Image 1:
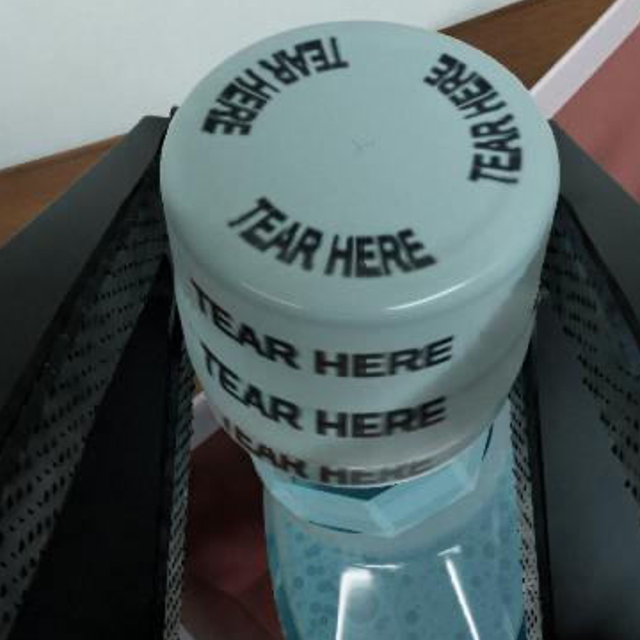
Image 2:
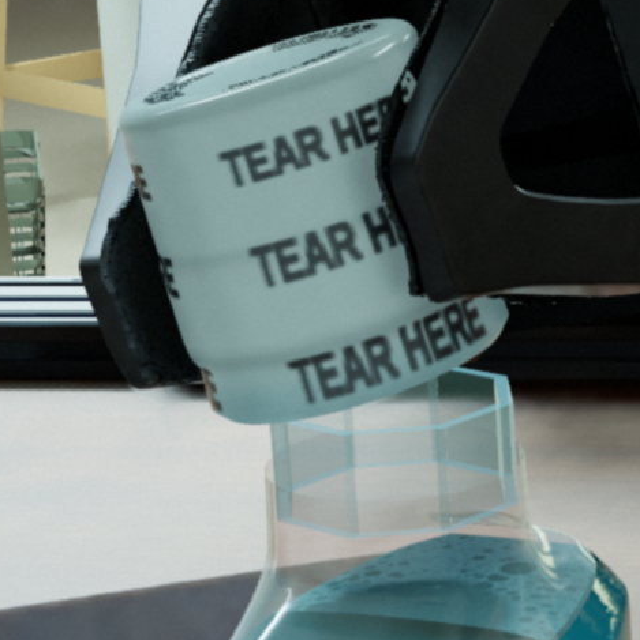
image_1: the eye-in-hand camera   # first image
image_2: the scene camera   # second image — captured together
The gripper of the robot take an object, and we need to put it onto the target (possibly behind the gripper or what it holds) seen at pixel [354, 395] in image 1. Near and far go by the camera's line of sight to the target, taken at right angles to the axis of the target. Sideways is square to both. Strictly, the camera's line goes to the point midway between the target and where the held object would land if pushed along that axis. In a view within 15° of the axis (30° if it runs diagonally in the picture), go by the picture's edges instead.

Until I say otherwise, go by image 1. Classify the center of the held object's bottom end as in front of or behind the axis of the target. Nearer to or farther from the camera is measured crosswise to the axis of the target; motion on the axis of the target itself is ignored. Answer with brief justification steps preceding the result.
Image 1: lower end at (356, 349), target at (354, 395)
Image 2: lower end at (362, 368), target at (390, 397)
Let g be the gap along the axis, d the offset away from image 1's camera, and s the offset to the right in image 1
s ≈ 2.5 mm
In image 1 it looks 4.0 mm out along the axis: 0.42 g + 0.91 d - 0.03 s = 4.0
In image 2 it looks 3.1 mm out along the axis: 0.96 g - 0.28 d + 0.01 s = 3.1
Solving: g = 4.0 mm, d = 2.6 mm
So: Behind
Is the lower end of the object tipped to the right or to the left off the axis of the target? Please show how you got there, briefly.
Lower end at (356, 349)
30 mm back along its center line: (359, 165)
If it were straight, that would be at (272, 195)
The difference has a component of 91.5 px to the right
At about 12.85 px/mm, that's 91.5 / 12.85 = 7.1 mm
Its upper end leans asin(7.1 / 30) = 14° that way, so its lower end points to the left
So: Left
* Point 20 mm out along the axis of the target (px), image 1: (303, 314)
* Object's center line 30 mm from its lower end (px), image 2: (271, 88)
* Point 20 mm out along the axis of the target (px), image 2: (377, 207)
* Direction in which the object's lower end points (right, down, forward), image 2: [0.29, 0.92, 0.26]
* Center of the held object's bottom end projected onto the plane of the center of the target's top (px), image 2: (365, 406)
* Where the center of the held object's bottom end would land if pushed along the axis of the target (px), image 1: (364, 364)
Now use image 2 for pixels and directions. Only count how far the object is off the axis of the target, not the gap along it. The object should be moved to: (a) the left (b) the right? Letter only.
b
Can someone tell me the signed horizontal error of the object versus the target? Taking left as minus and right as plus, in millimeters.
-2.6 mm
